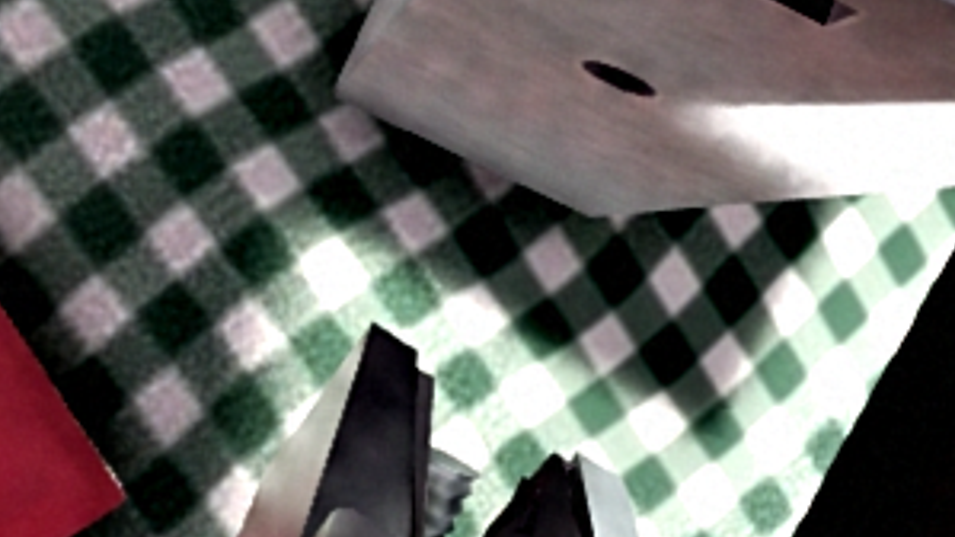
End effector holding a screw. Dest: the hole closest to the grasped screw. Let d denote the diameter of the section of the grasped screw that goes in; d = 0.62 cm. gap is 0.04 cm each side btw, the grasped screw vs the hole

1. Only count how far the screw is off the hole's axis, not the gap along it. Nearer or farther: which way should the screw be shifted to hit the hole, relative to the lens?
Farther
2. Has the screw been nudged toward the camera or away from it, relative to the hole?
Toward it
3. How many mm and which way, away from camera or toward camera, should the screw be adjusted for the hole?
2.4 mm away from the camera.
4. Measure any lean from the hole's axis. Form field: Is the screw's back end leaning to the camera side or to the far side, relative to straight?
The back end leans 7.4° to the far side.
